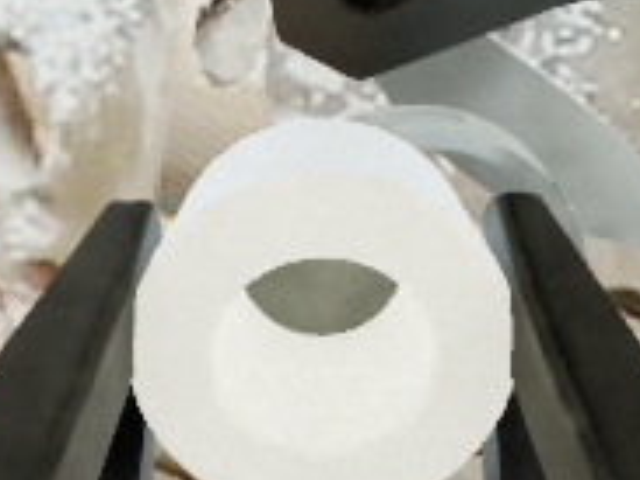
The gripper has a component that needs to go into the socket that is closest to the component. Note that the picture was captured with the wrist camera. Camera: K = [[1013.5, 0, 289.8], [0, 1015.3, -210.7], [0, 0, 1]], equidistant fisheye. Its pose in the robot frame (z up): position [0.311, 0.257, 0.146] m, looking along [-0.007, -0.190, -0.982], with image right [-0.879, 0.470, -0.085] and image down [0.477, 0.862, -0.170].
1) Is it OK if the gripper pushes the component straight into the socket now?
No. Tilt the component's rear end 3° to the left, pivoting on its leading end. Shift the component 12.3 mm to the right and 4.3 mm away from the viewer. Then slide it straight in.
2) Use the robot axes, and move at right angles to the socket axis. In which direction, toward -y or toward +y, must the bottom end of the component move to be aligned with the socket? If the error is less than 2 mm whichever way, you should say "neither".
+y
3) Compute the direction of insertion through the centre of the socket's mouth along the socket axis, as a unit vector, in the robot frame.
[0.00, 0.00, -1.00]
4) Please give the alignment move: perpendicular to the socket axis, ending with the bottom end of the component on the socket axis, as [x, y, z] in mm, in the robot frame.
[-8.7, 9.7, 0.0]
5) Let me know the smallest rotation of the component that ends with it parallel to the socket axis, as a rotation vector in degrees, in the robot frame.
[2, 3, 0]
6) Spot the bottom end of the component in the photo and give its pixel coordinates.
(321, 258)
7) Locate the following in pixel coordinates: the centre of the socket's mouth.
(424, 289)
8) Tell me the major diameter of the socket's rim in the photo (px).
294
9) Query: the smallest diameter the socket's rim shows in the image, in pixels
266
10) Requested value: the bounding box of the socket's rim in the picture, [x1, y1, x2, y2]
[278, 148, 569, 415]
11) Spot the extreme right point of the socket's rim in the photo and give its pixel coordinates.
(571, 284)
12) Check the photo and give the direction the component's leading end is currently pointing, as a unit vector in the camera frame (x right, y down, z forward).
[0.02, 0.17, 0.99]
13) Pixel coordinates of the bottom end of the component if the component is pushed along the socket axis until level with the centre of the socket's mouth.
(322, 254)
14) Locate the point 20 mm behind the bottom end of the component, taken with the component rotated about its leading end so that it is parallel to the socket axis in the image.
(310, 314)
